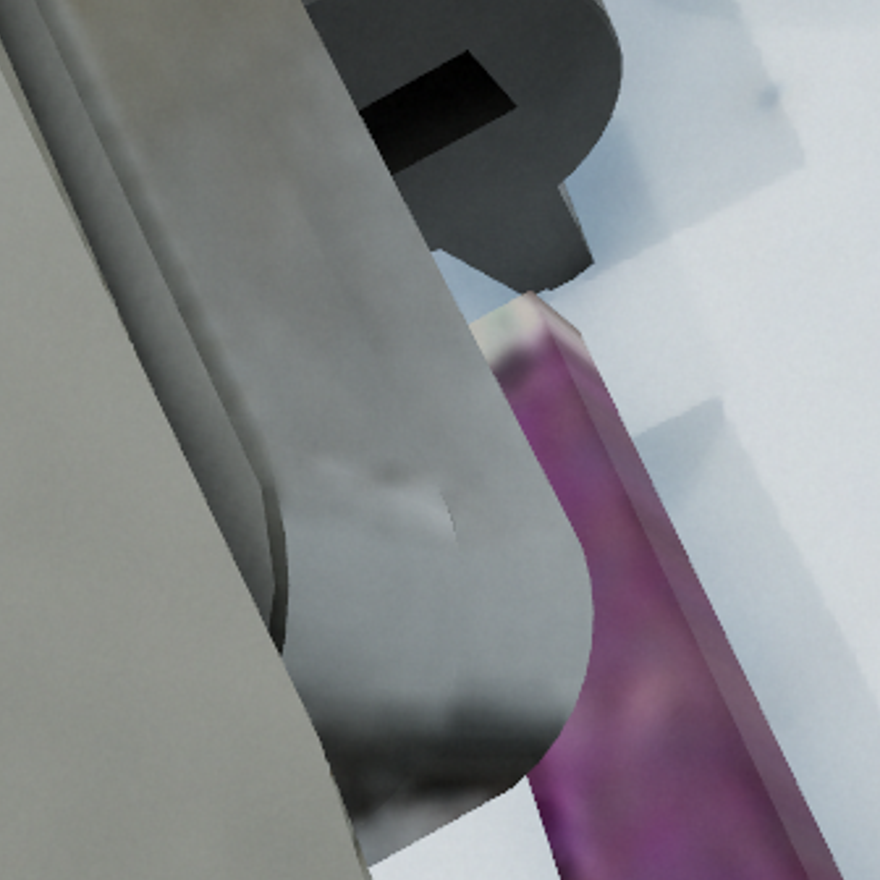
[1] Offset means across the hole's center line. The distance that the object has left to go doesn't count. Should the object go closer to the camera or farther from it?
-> Closer
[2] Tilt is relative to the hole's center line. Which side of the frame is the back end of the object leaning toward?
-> Right
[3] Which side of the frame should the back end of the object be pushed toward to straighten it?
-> Left
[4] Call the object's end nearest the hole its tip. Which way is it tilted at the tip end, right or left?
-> left
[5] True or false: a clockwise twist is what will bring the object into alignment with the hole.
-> True
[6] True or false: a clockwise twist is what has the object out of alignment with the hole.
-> False
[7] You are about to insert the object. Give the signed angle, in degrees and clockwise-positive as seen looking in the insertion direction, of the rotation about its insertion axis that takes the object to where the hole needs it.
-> +3°
